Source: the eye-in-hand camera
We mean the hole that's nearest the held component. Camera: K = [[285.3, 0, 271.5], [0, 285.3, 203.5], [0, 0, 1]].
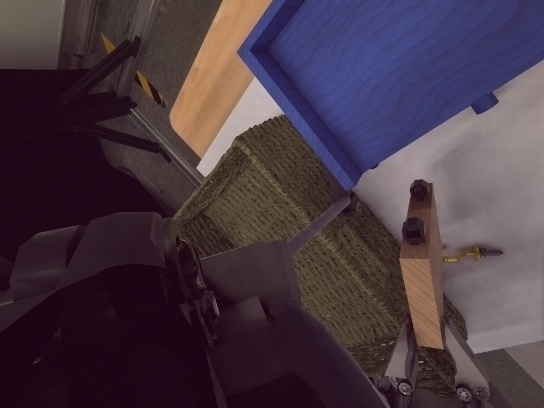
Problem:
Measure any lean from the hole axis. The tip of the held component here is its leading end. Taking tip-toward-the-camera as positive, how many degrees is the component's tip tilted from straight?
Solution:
-5 degrees
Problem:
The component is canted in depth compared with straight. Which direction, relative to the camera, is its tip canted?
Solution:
Away from the camera
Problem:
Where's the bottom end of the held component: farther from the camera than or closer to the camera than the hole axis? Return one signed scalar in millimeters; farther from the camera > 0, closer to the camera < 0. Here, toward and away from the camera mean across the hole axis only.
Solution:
-9.0
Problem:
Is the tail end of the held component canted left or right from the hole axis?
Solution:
Left
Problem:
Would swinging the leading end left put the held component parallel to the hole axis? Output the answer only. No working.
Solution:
Yes
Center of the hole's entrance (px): [345, 207]
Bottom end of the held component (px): [348, 198]
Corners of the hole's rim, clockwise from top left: [338, 205], [346, 201], [353, 209], [344, 214]
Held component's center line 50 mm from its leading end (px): [316, 226]
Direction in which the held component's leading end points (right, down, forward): [0.55, -0.31, 0.78]
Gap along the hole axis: 3.2 mm
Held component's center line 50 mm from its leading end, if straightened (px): [325, 238]
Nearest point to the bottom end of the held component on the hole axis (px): [344, 209]
